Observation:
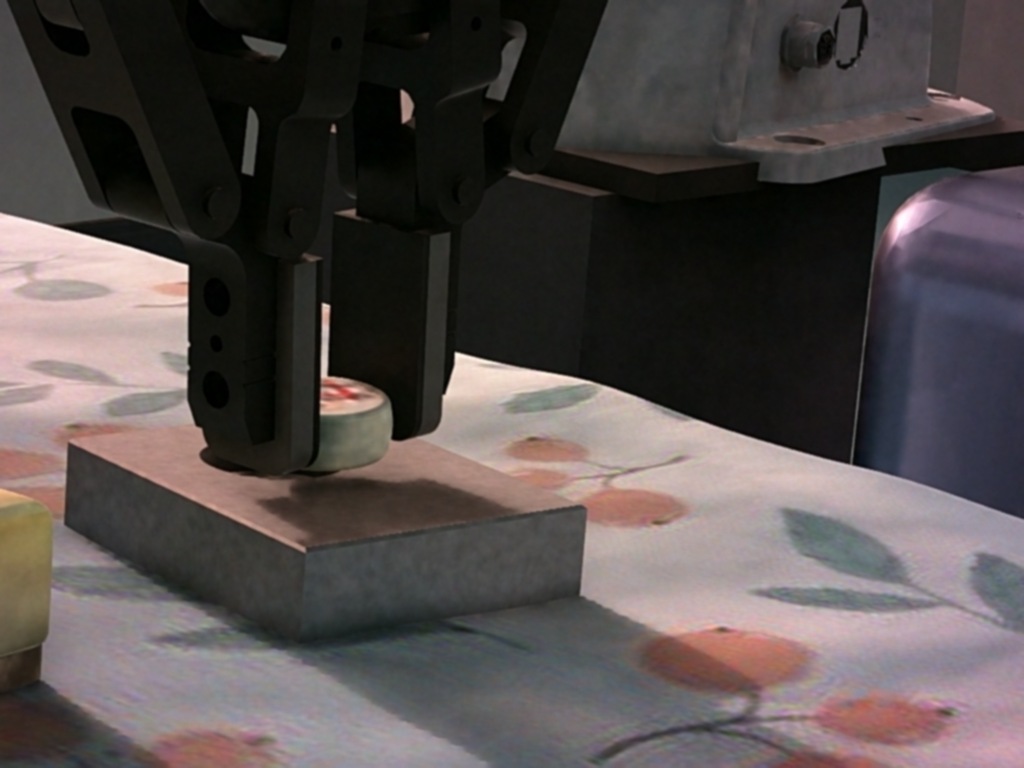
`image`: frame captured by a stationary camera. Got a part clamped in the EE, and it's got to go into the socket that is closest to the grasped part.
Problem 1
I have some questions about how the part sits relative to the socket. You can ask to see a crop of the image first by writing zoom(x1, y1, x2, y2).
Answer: zoom(90, 250, 530, 690)
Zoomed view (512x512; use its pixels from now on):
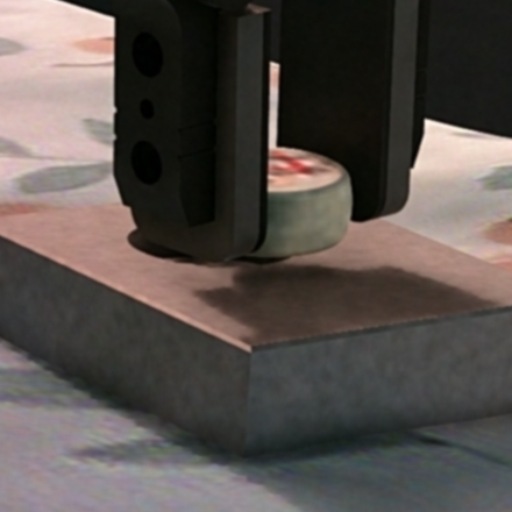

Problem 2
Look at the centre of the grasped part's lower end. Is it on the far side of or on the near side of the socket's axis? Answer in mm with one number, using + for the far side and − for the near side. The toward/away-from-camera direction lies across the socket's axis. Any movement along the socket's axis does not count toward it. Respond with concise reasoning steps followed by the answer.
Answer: Leading end at [266, 233], socket at [213, 242]
Gap along the axis ≈ 3.9 mm
Pushed straight in, it lands at [265, 258]
Its miss has a component of 12.9 px to the near side
Scale that way ≈ 1.8 px/mm
Offset = 12.9 / 1.8 = 7.2 mm
=> -7.2

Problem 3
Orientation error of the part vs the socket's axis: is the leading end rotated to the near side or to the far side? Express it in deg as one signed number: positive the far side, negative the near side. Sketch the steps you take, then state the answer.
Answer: If it were straight, the part would be seen about 75° from end-on
It's seen about 71° from end-on
Its upper end leans 75 - 71 = 4° to the near side, so its leading end points to the far side
=> +4

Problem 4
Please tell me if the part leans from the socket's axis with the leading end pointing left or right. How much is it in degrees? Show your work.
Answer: Leading end at [266, 233]
10 mm back along its center line: [269, 169]
If it were straight, that would be at [271, 168]
The difference has a component of 1.5 px left
At about 6.76 px/mm, that's 1.5 / 6.76 = 0.2 mm
Its upper end leans asin(0.2 / 10) = 1° that way, so its leading end points right
=> right, 1 degree
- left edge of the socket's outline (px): [127, 237]
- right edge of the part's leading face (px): [347, 236]
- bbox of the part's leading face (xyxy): [186, 207, 347, 260]
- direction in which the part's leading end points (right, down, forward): [-0.06, 0.95, 0.30]
